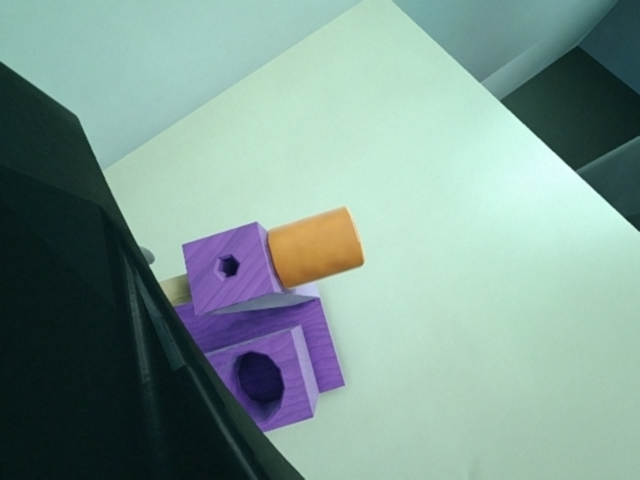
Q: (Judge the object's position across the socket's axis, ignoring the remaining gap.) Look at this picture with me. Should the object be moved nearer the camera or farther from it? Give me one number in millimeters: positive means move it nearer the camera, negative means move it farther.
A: +8 mm

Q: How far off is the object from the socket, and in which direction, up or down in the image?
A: 3 mm down

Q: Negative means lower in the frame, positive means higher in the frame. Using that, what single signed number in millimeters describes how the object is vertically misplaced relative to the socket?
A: -3 mm
